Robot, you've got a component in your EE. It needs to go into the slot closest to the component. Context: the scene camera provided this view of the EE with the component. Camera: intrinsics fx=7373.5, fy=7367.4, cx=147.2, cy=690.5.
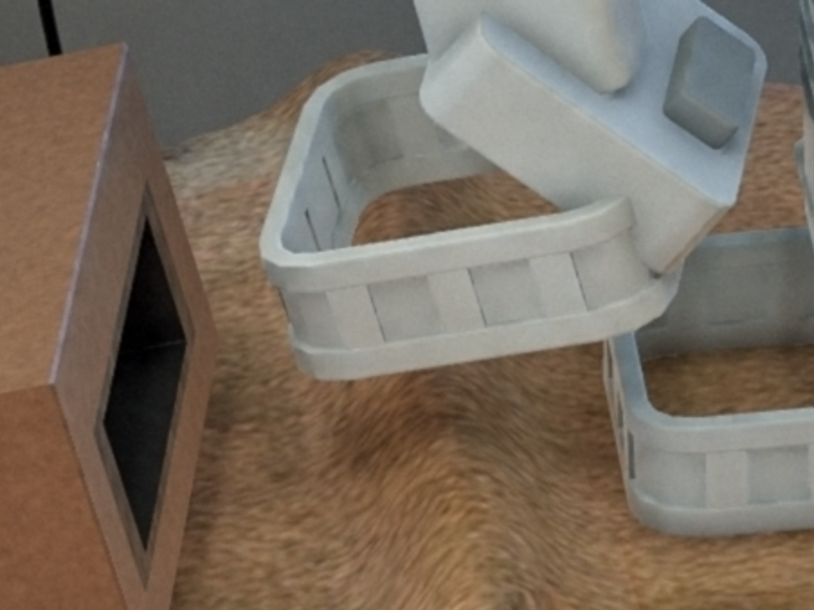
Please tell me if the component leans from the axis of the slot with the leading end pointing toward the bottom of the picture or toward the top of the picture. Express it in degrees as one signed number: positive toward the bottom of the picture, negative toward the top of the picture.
-2
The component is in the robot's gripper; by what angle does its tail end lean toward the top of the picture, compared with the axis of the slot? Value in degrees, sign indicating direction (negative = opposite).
-2
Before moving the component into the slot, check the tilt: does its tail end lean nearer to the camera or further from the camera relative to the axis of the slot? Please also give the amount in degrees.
5 degrees nearer
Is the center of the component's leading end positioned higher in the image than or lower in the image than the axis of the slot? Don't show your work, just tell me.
Higher
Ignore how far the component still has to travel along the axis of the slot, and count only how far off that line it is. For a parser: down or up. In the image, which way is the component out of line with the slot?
up
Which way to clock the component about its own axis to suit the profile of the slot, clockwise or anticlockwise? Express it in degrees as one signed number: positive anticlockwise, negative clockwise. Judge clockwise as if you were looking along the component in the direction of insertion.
-1
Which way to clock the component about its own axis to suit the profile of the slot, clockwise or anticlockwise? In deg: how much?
1 degree clockwise
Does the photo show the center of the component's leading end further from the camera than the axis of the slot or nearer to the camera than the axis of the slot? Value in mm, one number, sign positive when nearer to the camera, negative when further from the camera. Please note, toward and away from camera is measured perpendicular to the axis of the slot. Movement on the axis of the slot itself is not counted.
-39.0
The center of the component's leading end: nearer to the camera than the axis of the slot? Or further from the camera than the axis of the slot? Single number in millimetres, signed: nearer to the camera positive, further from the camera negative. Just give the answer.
-39.0
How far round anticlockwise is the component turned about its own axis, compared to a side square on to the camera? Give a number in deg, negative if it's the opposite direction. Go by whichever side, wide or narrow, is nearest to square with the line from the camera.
29
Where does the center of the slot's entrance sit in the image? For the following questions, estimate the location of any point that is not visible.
(146, 381)
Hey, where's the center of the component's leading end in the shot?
(299, 229)
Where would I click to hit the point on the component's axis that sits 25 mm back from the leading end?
(421, 209)
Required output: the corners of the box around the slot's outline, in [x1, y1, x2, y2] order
[102, 213, 187, 555]
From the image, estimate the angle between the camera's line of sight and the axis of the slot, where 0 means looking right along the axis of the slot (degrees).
77
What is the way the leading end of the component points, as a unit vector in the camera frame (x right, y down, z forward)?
[-0.94, 0.14, 0.31]
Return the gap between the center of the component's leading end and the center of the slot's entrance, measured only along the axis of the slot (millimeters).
26.6
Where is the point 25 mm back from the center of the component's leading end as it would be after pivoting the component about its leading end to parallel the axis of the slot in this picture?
(423, 205)
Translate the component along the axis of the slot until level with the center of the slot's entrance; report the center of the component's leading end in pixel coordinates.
(167, 254)
